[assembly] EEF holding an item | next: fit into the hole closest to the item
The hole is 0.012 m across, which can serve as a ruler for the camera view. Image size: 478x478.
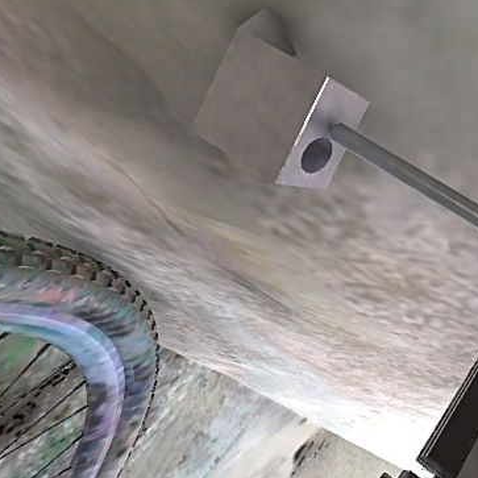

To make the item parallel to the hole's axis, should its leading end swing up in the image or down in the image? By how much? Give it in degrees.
down, 1°
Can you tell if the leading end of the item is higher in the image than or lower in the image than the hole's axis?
higher
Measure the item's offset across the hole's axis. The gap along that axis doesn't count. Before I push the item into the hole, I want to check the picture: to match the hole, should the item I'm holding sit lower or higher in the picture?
lower
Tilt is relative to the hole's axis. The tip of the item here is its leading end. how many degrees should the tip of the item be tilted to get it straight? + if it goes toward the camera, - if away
-4°
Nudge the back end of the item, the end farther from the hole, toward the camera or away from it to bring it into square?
Toward the camera
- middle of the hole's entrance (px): (317, 155)
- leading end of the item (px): (334, 129)
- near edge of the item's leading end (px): (329, 126)
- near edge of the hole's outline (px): (304, 149)
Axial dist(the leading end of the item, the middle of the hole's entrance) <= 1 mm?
yes
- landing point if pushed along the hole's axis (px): (333, 129)
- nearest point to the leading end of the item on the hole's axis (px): (318, 156)
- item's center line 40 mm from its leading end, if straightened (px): (445, 193)
